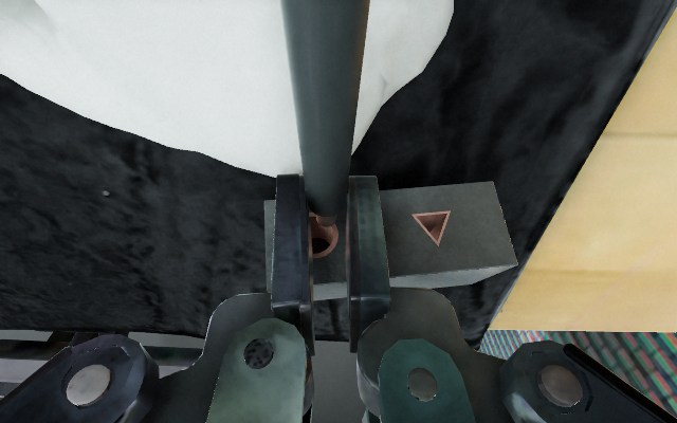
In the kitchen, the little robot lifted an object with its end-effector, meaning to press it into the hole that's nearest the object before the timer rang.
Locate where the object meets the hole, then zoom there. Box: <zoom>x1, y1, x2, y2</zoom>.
<zoom>260, 150, 410, 300</zoom>
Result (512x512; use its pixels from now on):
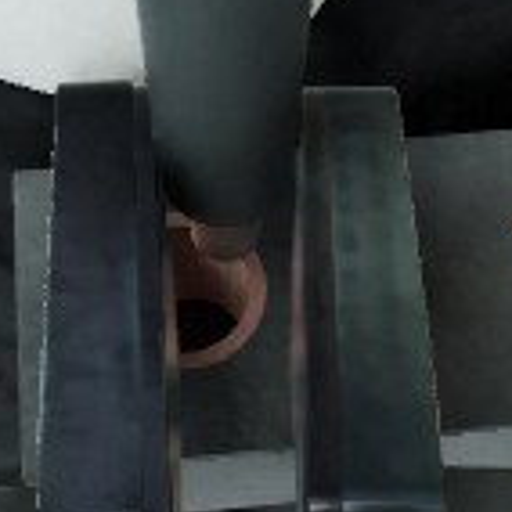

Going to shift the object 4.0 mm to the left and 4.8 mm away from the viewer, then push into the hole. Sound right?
Not yet. That move goes the wrong way. Shift the object 4.0 mm to the left and 4.8 mm toward the viewer. Then slide it straight in.
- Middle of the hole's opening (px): (183, 288)
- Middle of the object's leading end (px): (225, 229)
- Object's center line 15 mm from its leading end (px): (225, 154)
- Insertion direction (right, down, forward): [-0.03, 0.36, 0.93]
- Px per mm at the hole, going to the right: 11.9
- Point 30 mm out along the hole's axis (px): (163, 138)
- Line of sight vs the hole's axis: 17.5°
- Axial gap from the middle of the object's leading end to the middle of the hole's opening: 0.6 mm
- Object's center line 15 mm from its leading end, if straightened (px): (224, 158)
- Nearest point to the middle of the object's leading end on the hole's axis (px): (182, 285)
